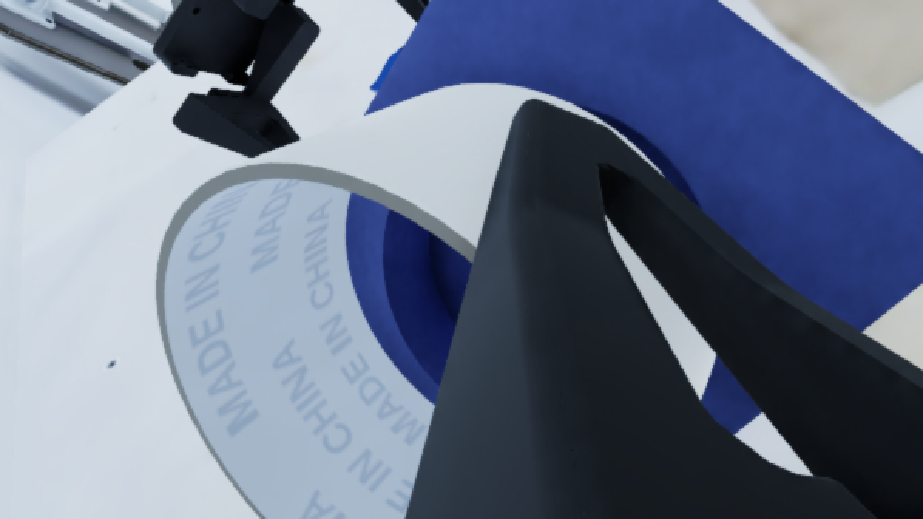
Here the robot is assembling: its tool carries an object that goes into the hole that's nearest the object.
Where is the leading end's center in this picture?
(499, 295)
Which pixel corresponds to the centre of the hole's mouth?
(531, 278)
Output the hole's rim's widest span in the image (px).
348 px
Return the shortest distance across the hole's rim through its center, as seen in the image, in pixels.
321 px
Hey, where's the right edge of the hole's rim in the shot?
(716, 299)
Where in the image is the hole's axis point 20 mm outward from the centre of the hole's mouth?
(502, 301)
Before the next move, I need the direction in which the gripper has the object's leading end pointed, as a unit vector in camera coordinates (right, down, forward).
[0.50, -0.43, 0.75]
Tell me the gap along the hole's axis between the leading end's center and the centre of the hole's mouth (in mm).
29.5 mm
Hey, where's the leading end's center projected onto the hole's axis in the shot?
(485, 315)
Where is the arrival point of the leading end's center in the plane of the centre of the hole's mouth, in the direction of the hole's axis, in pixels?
(543, 262)
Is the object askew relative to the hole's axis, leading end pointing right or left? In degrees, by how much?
Right, 6.6°
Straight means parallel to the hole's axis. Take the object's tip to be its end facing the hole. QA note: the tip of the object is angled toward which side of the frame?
Right
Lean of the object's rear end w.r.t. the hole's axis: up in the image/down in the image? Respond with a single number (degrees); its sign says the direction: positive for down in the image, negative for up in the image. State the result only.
12.1
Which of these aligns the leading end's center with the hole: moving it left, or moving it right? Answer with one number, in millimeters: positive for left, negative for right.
2.8
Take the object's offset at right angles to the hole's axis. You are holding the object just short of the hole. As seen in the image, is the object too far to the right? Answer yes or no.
Yes
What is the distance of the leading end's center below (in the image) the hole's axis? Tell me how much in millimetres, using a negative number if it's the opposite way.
-4.3
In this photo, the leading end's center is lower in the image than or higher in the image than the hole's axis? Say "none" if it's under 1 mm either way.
Higher
